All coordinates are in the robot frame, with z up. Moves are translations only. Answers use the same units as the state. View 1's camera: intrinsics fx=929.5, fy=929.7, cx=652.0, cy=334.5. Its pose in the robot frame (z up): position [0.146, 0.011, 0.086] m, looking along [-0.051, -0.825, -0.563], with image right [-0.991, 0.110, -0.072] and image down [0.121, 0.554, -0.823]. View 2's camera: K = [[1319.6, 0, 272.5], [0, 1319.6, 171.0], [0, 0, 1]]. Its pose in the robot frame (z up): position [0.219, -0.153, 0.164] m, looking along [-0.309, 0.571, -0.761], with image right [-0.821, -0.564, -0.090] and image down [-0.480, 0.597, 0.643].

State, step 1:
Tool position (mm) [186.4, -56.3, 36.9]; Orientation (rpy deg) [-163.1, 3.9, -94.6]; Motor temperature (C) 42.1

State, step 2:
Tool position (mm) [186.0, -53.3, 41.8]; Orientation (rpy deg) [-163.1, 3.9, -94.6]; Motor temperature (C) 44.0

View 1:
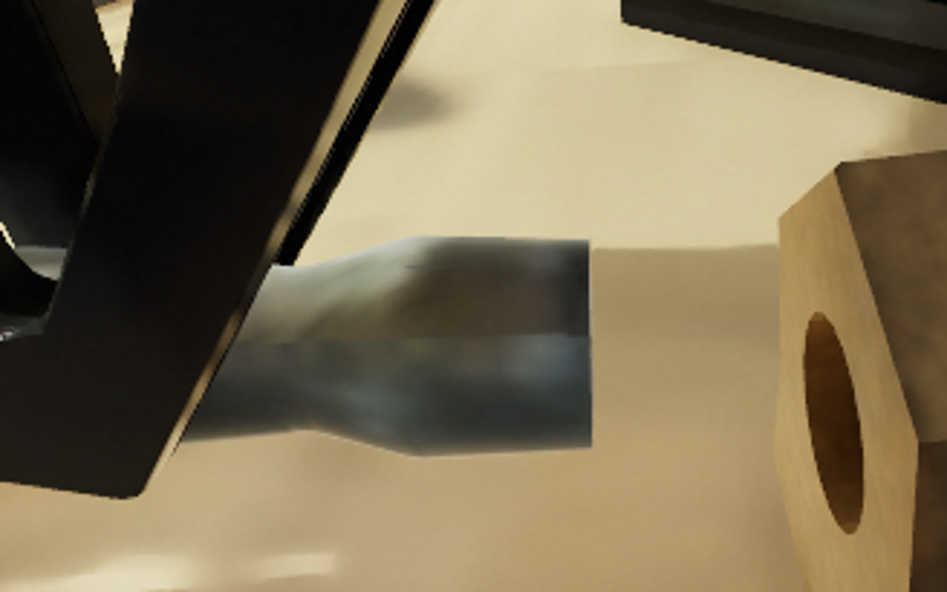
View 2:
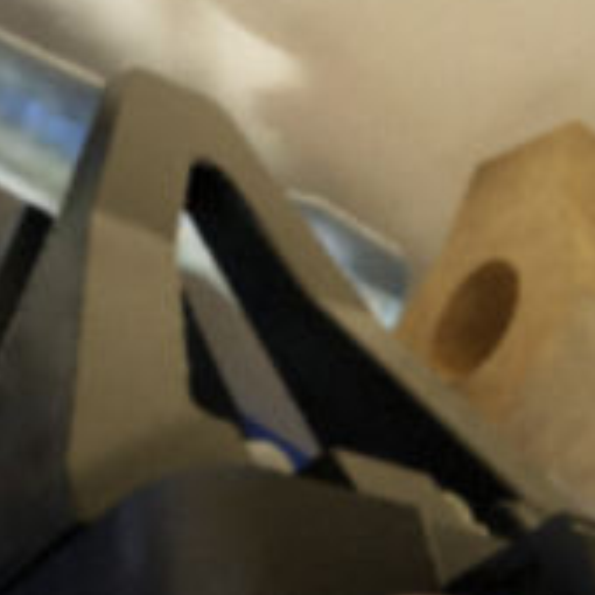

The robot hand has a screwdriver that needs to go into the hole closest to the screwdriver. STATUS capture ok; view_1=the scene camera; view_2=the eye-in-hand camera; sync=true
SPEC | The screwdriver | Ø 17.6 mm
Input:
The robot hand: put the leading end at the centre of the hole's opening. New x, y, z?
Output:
[166.4, -52.1, 31.5]
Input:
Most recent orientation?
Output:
[-163.1, 3.9, -94.6]
